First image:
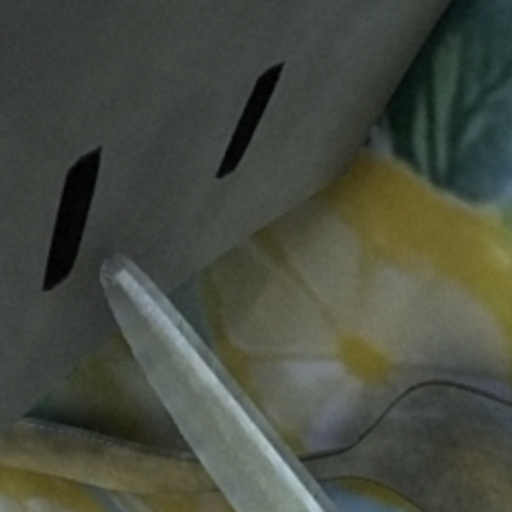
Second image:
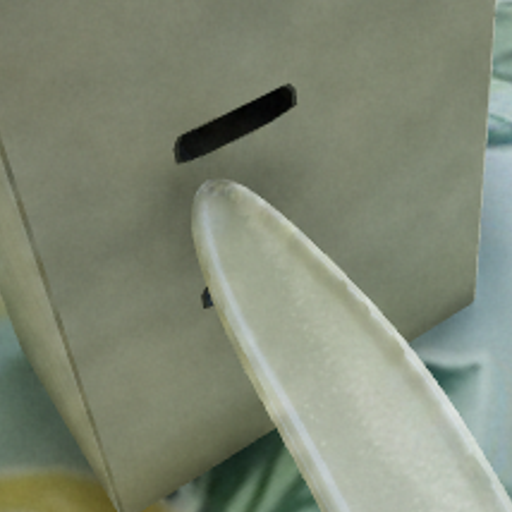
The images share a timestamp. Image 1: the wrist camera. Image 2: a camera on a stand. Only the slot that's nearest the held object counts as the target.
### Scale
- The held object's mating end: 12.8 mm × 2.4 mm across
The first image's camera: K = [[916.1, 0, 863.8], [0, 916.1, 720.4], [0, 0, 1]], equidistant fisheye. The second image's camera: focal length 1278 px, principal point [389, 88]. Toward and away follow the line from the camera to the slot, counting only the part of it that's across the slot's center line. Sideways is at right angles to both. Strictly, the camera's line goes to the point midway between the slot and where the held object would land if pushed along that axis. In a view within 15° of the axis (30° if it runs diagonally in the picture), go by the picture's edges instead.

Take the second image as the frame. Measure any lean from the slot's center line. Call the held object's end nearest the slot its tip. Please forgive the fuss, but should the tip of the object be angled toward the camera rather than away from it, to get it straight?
Yes

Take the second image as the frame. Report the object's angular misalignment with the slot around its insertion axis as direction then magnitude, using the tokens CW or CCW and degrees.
CCW 8

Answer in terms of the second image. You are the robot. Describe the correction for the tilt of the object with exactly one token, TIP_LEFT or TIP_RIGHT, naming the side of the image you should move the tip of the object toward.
TIP_LEFT

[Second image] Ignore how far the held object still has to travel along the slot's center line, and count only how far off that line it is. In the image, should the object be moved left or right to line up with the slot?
Right

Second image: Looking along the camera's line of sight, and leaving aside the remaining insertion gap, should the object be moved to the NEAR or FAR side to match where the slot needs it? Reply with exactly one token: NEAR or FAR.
NEAR

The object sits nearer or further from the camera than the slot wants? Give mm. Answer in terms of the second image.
Further, 1.8 mm.

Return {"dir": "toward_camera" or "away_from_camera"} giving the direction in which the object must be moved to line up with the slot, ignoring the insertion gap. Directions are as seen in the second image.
{"dir": "toward_camera"}
